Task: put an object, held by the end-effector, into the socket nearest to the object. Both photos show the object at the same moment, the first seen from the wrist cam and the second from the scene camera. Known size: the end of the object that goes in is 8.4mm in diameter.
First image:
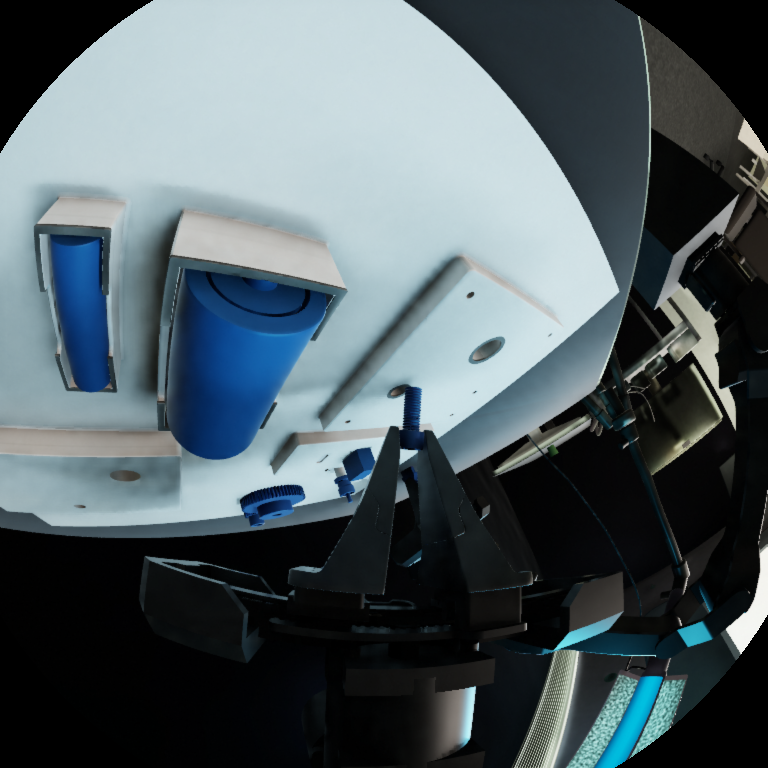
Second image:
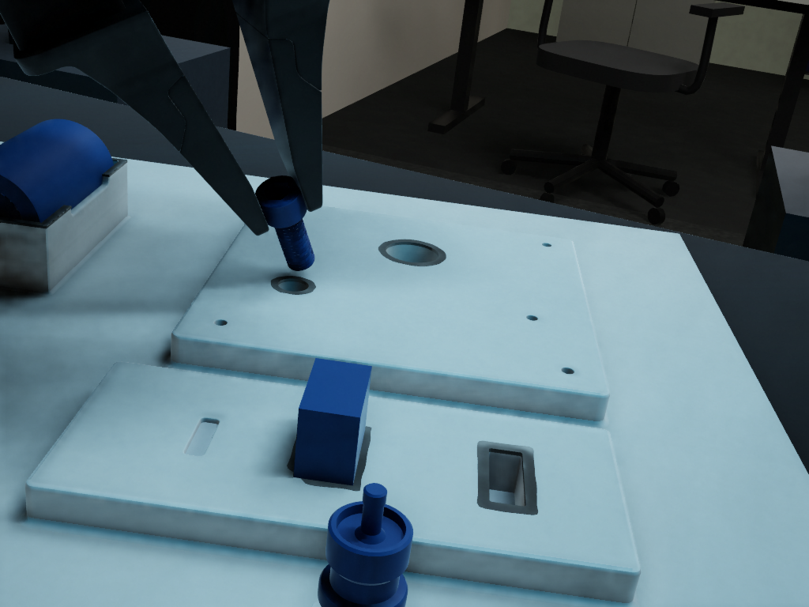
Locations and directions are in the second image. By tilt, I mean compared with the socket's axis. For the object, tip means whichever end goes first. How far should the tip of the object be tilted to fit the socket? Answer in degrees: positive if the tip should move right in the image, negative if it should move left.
-16°

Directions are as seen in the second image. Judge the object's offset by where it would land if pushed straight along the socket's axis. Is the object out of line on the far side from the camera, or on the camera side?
On the far side from the camera, 8 mm.

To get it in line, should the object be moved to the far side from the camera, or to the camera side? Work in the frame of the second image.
To the camera side, 8 mm.

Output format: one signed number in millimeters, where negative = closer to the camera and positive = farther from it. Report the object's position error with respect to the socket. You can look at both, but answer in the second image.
8

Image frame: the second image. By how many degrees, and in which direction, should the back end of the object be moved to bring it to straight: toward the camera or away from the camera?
25°, away from the camera

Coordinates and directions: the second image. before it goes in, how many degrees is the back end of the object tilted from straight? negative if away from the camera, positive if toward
+25°

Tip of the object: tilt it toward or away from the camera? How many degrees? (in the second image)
Toward, 25°

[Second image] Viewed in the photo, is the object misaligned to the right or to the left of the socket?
Right

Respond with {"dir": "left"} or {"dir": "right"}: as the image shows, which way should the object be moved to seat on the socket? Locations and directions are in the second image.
{"dir": "left"}

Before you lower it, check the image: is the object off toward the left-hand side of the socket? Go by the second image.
No
